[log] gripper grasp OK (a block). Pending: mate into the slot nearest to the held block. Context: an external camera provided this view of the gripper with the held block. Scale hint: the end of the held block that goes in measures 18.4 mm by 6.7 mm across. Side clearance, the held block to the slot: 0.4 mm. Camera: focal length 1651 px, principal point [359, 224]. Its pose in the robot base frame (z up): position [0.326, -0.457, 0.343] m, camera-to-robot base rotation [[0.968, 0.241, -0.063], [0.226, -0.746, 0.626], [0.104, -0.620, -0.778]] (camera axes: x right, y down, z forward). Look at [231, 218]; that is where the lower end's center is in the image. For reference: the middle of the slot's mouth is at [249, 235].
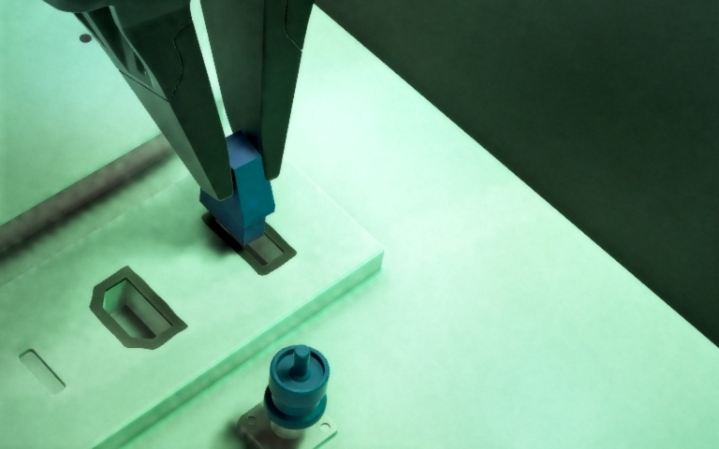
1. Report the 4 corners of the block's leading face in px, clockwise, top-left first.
[199, 200], [220, 189], [264, 235], [242, 247]

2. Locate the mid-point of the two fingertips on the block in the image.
[242, 182]

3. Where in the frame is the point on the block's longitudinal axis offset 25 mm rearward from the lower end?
[236, 151]

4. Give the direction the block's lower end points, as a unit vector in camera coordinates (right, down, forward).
[-0.11, 0.64, 0.76]

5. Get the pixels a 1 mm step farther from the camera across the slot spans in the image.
3.1

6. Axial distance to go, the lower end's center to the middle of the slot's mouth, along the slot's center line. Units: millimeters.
3.1 mm

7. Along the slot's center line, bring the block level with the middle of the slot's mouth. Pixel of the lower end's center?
[230, 225]

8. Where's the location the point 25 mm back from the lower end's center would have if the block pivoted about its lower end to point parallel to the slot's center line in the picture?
[235, 153]

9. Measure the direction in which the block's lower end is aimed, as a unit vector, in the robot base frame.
[0.00, -0.02, -1.00]

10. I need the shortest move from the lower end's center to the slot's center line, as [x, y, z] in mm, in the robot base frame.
[5.2, -1.5, 0.0]

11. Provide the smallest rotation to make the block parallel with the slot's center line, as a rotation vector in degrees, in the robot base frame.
[1, 0, 0]

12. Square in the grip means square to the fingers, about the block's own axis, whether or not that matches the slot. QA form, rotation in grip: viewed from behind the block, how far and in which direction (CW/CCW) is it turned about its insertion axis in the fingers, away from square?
6.4° CCW

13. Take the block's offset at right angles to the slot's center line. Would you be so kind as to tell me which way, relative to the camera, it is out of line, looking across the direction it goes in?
Away from the camera

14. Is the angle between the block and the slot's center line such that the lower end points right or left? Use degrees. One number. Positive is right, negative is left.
-0.1

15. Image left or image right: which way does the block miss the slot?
Image left

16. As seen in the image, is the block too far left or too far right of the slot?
Too far left

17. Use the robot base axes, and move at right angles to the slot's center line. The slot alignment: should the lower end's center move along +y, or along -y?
-y

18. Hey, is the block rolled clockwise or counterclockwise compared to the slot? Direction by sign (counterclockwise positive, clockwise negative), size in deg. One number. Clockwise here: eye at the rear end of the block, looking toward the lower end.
-3.3

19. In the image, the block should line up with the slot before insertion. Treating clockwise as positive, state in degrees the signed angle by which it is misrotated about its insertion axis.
+3.3°

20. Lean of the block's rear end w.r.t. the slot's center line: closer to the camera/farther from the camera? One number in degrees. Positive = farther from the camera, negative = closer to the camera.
1.2
